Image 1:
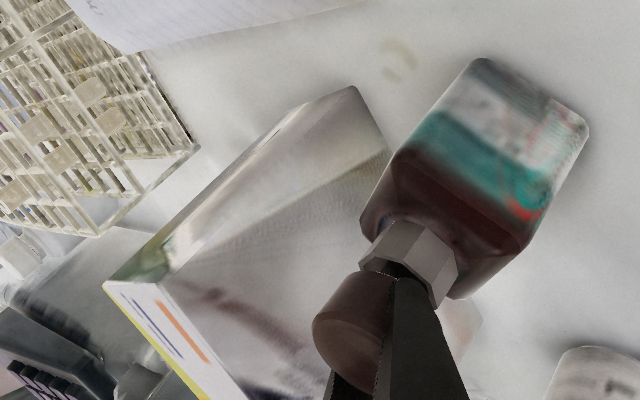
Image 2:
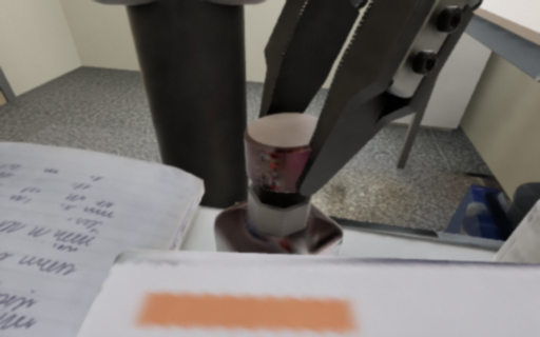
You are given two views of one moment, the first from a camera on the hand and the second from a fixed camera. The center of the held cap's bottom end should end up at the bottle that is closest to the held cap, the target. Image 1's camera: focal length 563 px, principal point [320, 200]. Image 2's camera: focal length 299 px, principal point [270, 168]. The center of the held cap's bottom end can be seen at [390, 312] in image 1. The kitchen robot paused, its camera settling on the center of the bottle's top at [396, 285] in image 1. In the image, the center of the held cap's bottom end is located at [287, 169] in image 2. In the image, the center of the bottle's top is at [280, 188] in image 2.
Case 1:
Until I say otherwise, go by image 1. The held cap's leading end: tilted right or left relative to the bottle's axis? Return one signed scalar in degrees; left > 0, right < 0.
0.6

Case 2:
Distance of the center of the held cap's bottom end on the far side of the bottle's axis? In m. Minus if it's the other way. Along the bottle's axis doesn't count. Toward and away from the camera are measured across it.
0.0002

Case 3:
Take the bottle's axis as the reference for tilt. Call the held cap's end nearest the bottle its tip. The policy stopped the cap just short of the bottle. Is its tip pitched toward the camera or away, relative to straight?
Its tip is pitched away from the camera.

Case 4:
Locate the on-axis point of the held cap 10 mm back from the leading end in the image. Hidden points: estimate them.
[370, 343]

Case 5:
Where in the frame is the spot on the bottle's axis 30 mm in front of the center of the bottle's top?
[329, 382]

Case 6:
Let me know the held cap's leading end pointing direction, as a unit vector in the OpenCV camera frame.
[0.54, -0.58, 0.62]

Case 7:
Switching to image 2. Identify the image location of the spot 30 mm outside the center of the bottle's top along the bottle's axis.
[285, 107]

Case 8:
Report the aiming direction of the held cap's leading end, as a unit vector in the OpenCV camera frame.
[0.03, 0.85, 0.53]

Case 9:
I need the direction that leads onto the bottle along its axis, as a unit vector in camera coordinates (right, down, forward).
[-0.03, 0.80, 0.60]

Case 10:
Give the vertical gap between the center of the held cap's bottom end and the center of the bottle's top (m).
0.0071

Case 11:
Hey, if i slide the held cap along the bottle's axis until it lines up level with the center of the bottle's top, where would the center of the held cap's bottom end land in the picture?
[286, 185]

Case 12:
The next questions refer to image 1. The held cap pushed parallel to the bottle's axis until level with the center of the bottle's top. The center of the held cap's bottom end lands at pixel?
[405, 291]

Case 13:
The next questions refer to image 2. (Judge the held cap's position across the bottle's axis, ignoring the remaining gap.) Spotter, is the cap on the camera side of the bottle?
No
